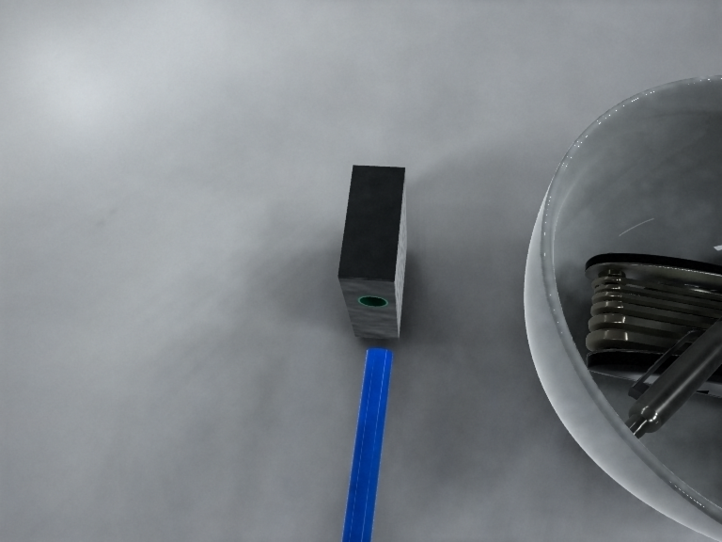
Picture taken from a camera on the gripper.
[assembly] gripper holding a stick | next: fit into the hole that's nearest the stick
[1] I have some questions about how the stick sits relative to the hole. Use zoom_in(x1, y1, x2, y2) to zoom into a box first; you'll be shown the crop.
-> zoom_in(260, 200, 480, 420)
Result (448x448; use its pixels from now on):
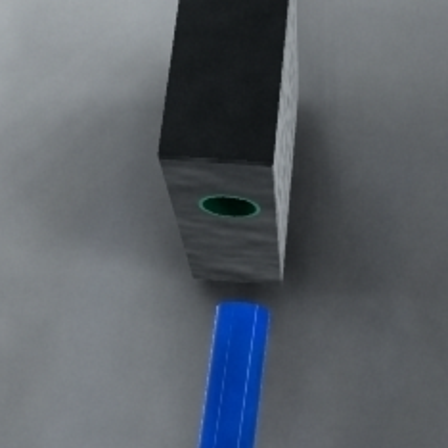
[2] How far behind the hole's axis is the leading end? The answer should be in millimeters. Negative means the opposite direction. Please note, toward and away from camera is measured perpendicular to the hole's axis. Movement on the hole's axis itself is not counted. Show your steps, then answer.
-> Leading end at (243, 309), hole at (229, 206)
Gap along the axis ≈ 20.8 mm
Pushed straight in, it lands at (256, 183)
Its miss has a component of 26.1 px toward the viewer
Scale that way ≈ 2.26 px/mm
Offset = 26.1 / 2.26 = 11.5 mm
=> -11.5
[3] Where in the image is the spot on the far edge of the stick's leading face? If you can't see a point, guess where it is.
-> (242, 316)
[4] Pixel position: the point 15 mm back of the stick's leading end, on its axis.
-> (232, 408)
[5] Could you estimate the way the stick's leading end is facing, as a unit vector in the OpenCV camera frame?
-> [0.13, -0.91, 0.40]
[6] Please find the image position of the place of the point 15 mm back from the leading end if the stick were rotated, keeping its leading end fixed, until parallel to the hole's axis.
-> (233, 408)
